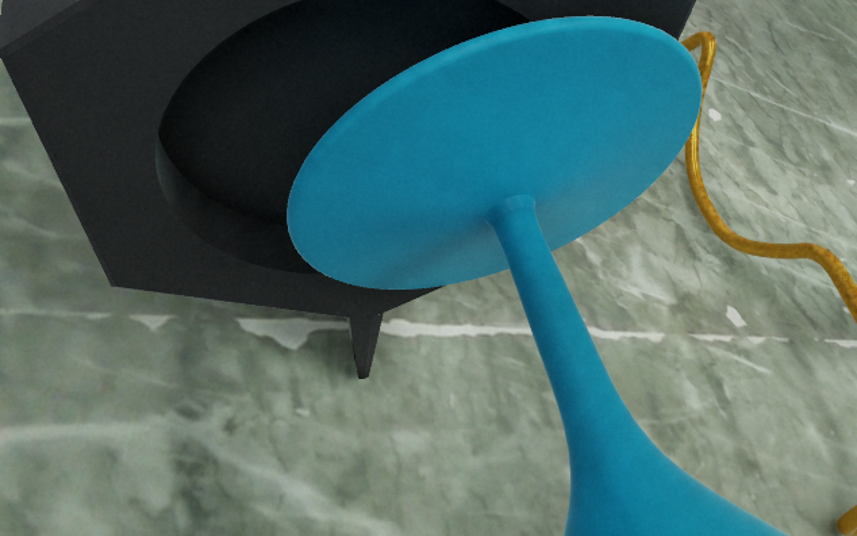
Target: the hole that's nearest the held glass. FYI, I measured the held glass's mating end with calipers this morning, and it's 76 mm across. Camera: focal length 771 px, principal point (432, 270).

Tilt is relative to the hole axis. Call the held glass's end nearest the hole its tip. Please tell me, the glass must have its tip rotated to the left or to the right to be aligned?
To the right.

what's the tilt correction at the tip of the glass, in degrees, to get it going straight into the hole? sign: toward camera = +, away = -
-6.5°

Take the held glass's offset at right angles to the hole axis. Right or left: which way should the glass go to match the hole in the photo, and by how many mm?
Left, 20.6 mm
